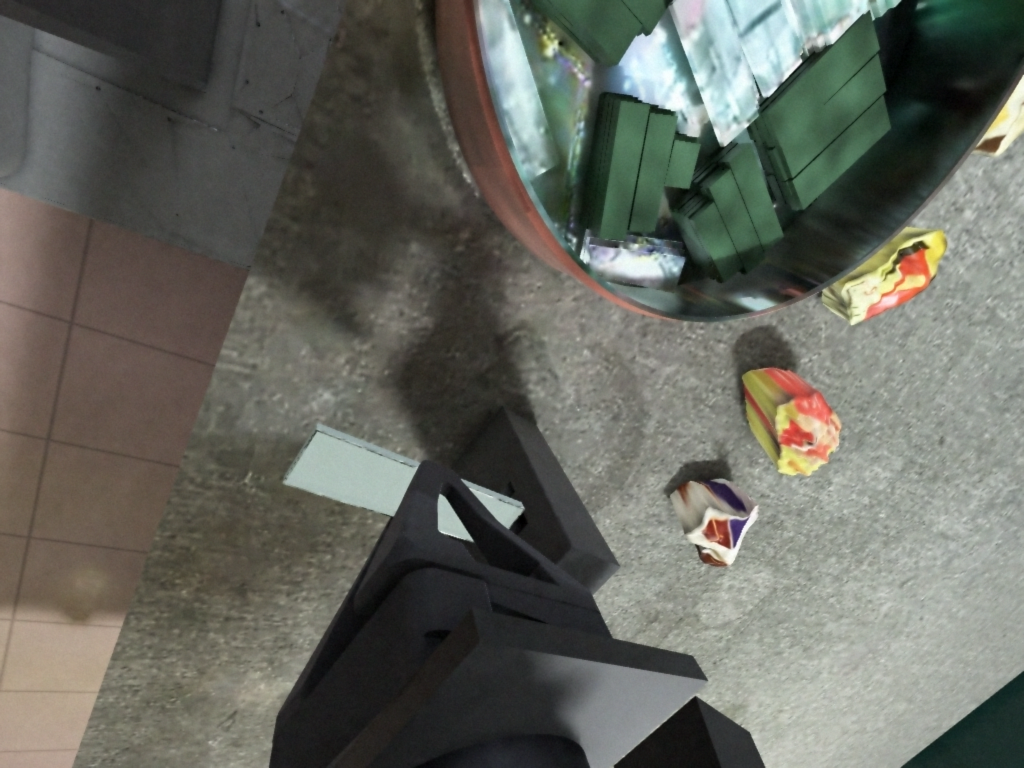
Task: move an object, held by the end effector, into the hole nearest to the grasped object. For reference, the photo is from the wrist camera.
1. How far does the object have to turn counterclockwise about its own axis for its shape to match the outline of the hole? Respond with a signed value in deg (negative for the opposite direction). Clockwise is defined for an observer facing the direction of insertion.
-1

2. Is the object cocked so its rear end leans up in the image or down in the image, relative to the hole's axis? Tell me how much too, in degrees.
3° down

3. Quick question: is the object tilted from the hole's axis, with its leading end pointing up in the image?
Yes

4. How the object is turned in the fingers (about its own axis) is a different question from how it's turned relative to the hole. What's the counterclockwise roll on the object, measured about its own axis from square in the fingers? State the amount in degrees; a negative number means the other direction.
2

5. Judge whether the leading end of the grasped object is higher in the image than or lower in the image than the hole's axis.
Higher

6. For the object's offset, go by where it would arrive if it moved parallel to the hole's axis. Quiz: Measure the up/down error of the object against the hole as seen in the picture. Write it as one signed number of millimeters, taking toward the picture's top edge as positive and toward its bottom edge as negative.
+6 mm

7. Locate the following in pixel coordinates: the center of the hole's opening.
[505, 538]

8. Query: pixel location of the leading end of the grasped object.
[507, 525]

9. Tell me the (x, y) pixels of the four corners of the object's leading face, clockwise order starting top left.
[521, 502], [525, 509], [493, 548], [490, 541]

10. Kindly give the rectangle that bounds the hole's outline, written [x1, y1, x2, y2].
[485, 510, 527, 567]

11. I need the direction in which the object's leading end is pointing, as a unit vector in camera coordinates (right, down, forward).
[0.76, 0.43, 0.49]

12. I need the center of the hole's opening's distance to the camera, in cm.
21.1 cm

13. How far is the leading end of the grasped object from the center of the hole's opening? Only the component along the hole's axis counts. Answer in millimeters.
2 mm

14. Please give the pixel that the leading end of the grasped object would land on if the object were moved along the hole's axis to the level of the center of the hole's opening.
[510, 526]

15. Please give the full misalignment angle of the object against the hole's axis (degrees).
3
